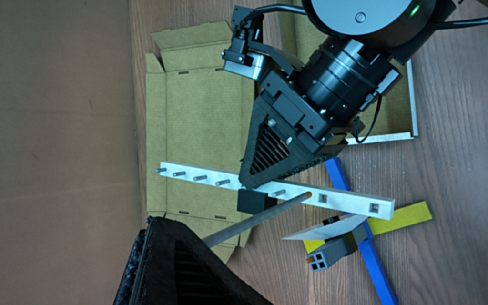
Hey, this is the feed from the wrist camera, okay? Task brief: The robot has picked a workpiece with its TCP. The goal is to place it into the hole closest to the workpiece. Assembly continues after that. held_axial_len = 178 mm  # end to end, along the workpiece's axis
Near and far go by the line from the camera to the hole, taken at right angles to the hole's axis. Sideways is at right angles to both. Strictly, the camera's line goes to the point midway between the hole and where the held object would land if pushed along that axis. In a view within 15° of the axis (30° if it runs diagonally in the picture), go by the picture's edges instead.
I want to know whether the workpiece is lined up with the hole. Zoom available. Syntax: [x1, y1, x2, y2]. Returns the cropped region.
[270, 140, 370, 240]
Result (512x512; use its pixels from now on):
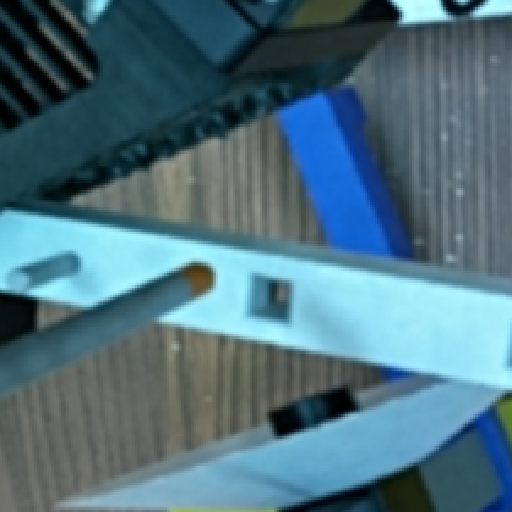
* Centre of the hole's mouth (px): [269, 299]
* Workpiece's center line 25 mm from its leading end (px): [146, 303]
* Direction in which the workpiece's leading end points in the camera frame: [0.49, -0.07, 0.87]
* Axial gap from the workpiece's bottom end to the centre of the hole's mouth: 22 mm
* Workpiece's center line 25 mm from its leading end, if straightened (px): [143, 298]
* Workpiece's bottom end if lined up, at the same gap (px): [219, 321]

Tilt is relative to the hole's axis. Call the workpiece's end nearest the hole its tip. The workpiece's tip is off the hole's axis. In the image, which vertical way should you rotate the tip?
Down

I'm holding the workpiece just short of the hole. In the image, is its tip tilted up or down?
Up

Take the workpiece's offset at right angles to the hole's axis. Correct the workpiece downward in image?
Yes

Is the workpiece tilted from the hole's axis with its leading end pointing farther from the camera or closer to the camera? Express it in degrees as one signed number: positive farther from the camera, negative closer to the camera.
0
